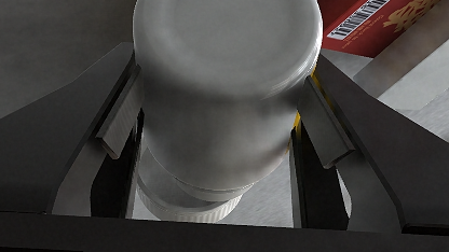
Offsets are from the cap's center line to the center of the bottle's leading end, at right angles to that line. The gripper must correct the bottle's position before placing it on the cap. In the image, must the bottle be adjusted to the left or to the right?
To the left
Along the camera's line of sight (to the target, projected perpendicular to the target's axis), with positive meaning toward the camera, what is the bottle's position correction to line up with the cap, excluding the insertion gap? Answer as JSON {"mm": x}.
{"mm": -2.8}
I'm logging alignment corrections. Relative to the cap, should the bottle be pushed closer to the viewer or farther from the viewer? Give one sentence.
It should be pushed farther from the viewer.
